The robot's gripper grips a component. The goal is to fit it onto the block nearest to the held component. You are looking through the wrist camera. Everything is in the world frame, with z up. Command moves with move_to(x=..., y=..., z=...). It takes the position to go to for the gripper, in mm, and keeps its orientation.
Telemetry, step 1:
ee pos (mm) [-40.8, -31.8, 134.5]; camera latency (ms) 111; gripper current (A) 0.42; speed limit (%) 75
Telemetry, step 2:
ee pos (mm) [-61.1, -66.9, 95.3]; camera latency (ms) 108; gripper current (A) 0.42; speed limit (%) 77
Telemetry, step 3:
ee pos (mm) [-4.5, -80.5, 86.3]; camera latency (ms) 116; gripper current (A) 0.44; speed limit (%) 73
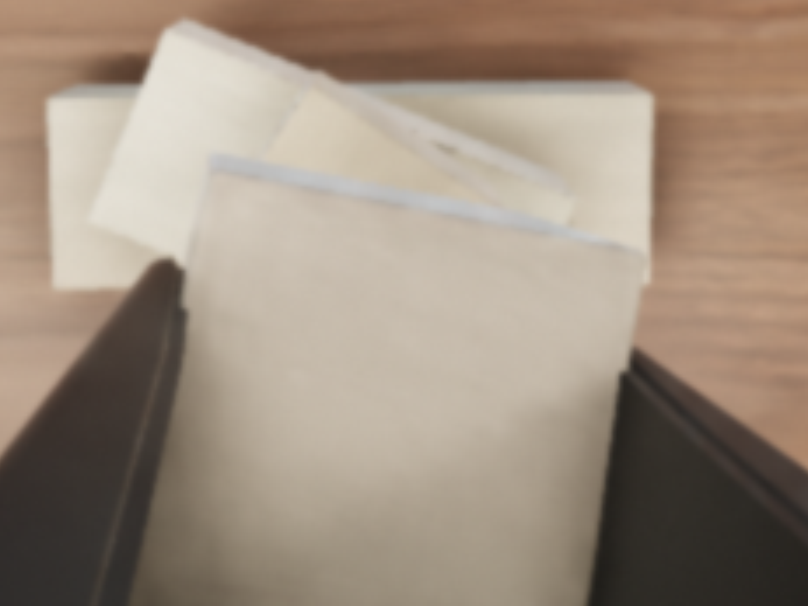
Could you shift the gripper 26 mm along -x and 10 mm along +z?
move_to(x=-30.5, y=-80.5, z=96.3)

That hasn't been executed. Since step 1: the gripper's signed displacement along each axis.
[36.3, -48.7, -48.2]

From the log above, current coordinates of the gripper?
[-4.5, -80.5, 86.3]
